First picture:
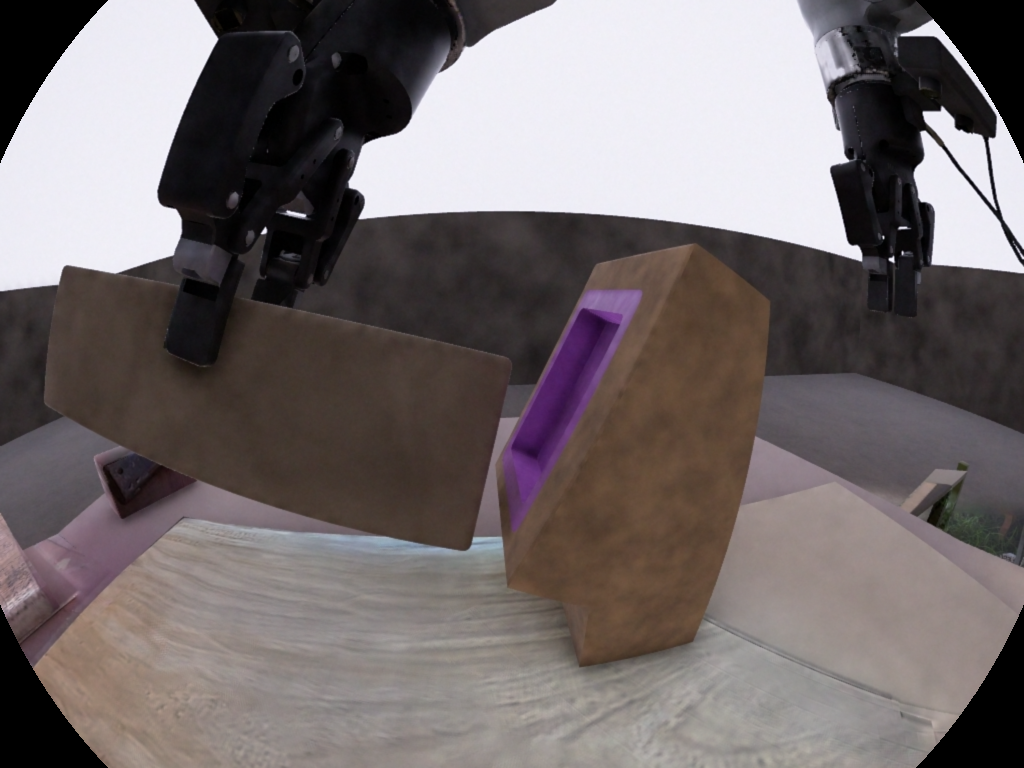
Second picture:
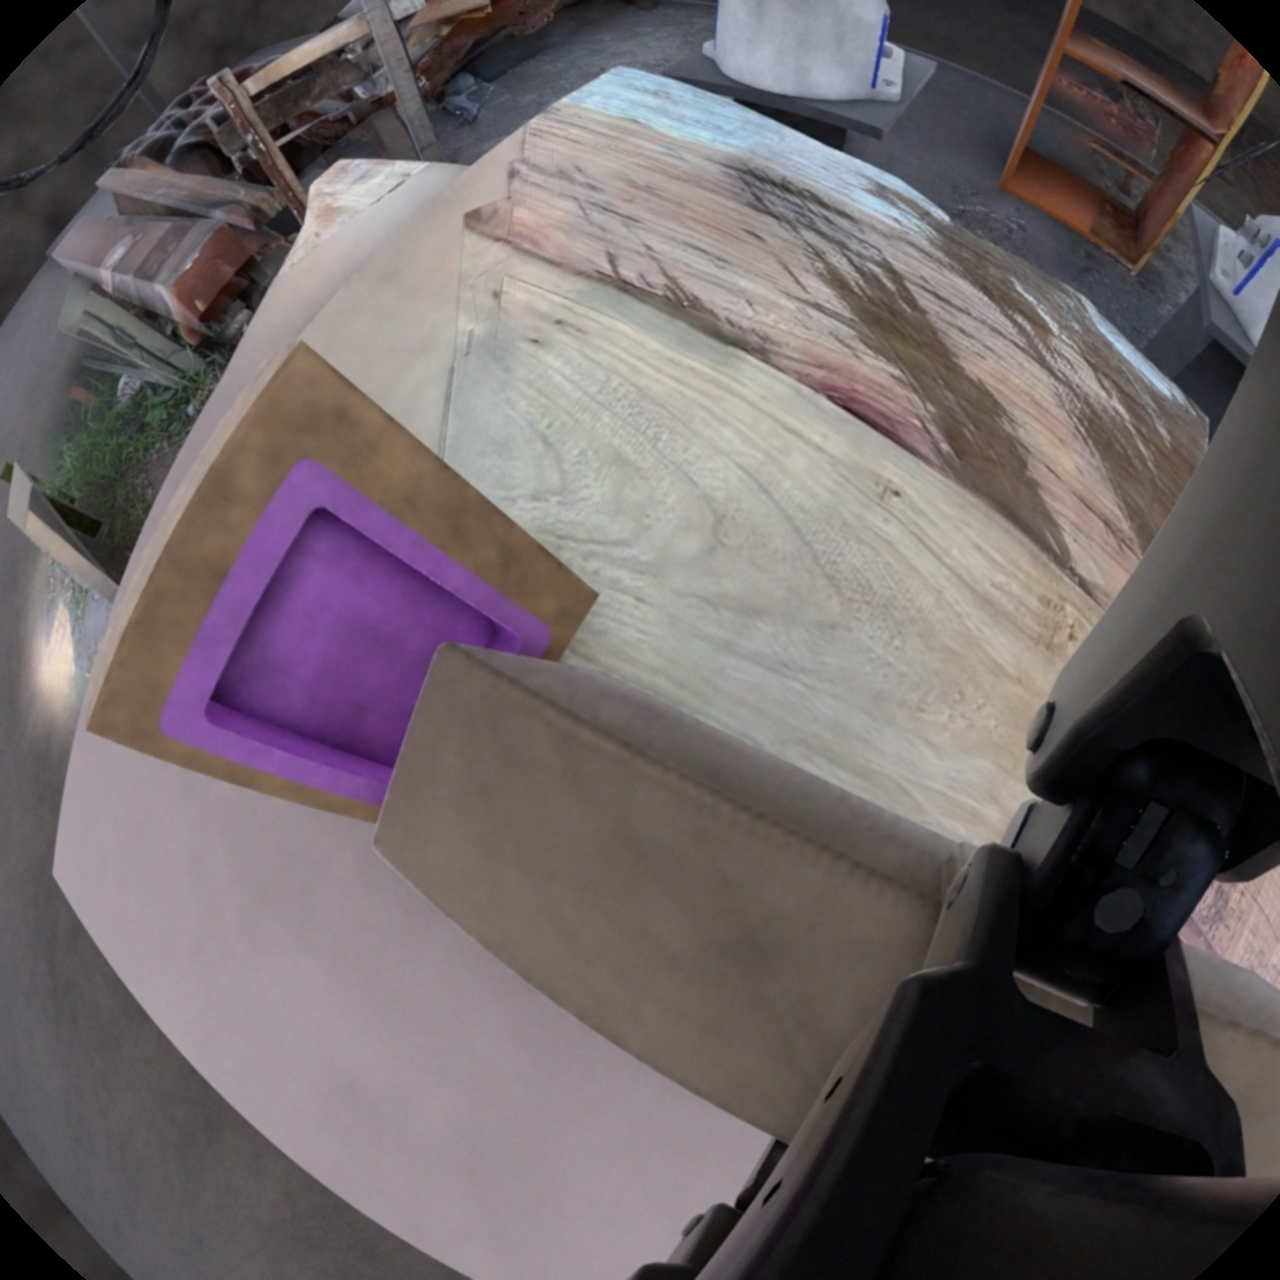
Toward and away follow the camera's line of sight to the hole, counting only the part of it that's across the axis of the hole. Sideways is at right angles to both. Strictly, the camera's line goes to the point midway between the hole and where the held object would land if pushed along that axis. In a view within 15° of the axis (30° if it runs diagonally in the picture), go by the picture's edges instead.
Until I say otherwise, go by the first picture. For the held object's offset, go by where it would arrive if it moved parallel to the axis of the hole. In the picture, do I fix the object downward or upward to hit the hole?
Fix it upward in the picture.

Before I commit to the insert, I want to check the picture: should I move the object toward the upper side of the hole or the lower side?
Move it toward the upper side in the picture.

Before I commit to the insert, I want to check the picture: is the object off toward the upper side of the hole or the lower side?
It's off toward the lower side in the picture.

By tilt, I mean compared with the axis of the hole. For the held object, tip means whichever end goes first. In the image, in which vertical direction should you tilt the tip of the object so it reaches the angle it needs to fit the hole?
Down

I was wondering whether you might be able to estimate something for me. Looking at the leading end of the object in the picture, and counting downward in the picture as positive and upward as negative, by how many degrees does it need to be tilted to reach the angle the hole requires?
+11.5°

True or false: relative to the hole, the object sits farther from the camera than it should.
True
